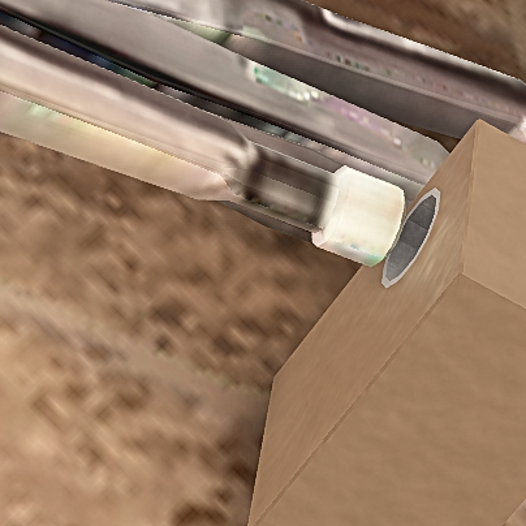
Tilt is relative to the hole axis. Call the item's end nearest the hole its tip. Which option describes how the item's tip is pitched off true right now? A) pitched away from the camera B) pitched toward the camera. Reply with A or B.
A
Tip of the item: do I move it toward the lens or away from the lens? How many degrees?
Toward the lens, 4.6°
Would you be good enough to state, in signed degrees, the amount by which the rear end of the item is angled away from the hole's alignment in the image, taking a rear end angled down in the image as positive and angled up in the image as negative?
+7.1°
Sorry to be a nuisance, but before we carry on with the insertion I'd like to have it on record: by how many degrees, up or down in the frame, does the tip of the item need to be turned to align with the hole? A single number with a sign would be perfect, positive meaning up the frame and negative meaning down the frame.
-7.1°
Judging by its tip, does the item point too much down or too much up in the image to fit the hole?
up
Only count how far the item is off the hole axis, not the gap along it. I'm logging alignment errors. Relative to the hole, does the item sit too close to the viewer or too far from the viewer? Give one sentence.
It sits too far from the viewer.
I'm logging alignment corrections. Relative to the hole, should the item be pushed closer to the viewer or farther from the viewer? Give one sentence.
It should be pushed closer to the viewer.
